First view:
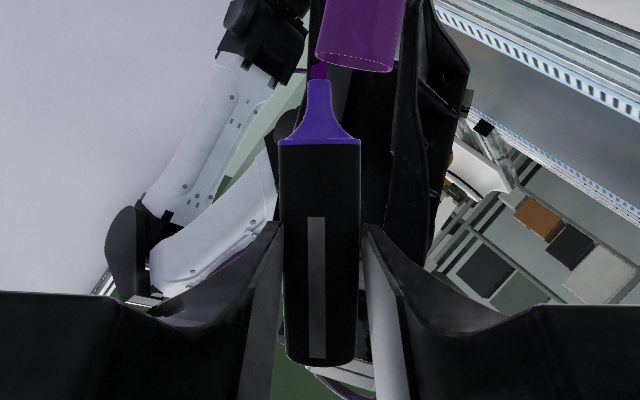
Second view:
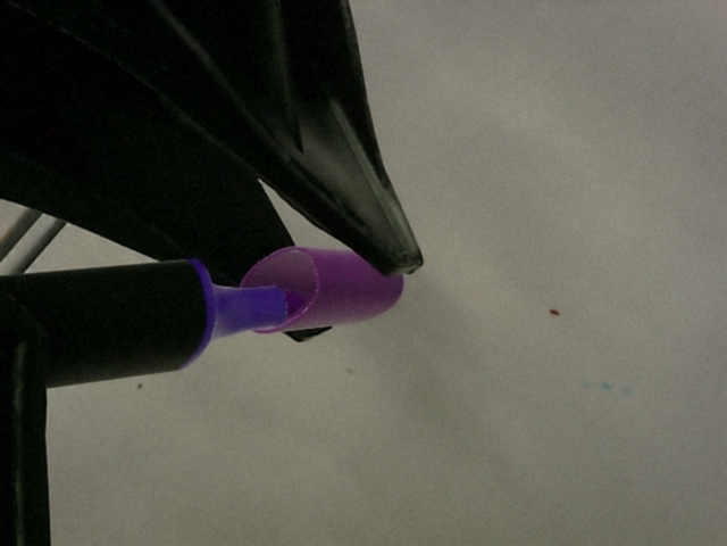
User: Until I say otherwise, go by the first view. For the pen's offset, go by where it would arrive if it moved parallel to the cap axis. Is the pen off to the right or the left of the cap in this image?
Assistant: The left
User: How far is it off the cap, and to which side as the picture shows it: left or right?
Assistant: 11.2 mm to the left
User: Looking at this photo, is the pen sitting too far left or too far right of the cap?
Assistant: It's sitting too far left.
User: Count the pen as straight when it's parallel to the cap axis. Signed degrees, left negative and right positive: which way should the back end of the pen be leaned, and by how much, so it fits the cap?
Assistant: -12.0°
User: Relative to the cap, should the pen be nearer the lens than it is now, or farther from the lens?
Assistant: Farther
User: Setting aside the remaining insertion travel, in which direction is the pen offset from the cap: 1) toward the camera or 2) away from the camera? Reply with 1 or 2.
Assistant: 1
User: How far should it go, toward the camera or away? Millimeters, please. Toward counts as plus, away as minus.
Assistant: -5.2 mm
